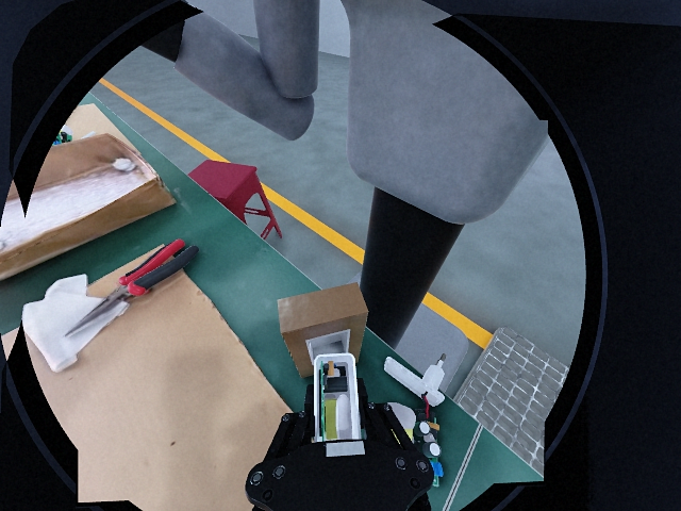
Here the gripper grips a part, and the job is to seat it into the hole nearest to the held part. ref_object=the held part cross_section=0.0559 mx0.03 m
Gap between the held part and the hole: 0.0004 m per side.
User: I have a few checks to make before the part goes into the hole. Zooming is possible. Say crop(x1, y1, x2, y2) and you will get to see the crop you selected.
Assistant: crop(240, 270, 430, 460)
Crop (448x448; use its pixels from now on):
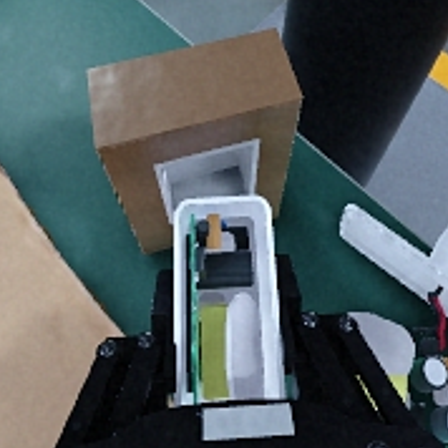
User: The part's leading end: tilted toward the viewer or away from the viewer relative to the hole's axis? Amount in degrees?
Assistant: toward, 11 degrees
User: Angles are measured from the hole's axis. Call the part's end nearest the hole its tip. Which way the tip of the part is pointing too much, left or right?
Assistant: It points too much to the right.
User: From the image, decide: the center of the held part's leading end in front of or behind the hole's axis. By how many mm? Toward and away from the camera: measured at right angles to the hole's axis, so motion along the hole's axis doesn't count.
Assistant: Hard to tell from this view: probably between 4.0 mm in front and 8.0 mm behind. A closer look or another angle would help.
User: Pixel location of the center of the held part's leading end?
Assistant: (221, 206)
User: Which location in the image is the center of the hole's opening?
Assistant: (210, 186)
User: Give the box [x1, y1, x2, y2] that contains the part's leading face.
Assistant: [178, 194, 265, 215]
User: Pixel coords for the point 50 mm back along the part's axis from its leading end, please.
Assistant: (228, 379)
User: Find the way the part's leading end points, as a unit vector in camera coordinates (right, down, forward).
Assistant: [-0.06, -0.87, 0.48]
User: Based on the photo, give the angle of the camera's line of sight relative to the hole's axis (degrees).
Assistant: 71 degrees
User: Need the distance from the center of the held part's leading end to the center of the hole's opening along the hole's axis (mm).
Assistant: 7.8 mm
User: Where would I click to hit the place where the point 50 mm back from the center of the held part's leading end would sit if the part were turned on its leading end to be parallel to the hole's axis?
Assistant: (261, 373)
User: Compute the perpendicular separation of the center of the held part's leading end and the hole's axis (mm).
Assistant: 2.1 mm
